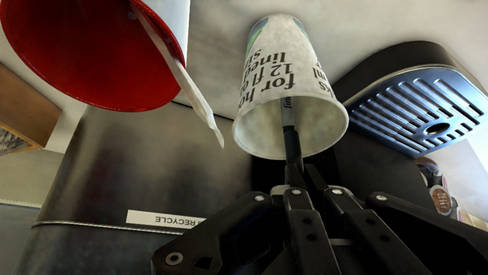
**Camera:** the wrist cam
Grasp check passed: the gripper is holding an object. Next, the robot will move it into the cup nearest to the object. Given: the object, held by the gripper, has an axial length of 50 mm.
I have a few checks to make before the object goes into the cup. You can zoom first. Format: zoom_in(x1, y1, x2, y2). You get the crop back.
zoom_in(180, 10, 400, 230)
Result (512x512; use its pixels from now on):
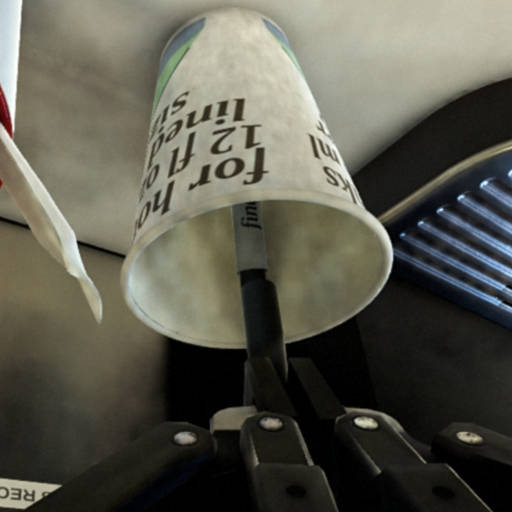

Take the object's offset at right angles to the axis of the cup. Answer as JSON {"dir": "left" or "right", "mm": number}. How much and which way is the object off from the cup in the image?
{"dir": "right", "mm": 1.5}

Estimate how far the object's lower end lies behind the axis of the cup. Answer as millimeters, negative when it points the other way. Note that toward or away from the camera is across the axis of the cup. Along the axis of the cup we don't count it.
0.6

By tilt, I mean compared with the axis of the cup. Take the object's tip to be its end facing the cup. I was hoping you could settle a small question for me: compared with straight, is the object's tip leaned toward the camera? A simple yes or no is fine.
No

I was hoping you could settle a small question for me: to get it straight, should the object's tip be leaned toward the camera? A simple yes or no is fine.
Yes

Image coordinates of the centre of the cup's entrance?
(253, 286)

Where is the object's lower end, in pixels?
(258, 290)

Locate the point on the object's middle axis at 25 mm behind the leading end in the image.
(266, 351)

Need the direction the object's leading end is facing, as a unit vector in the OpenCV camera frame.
[0.02, -0.75, 0.66]

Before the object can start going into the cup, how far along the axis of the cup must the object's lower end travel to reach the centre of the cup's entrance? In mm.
1.5 mm

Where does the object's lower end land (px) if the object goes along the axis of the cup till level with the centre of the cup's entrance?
(257, 287)

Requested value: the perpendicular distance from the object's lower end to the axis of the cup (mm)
1.7 mm
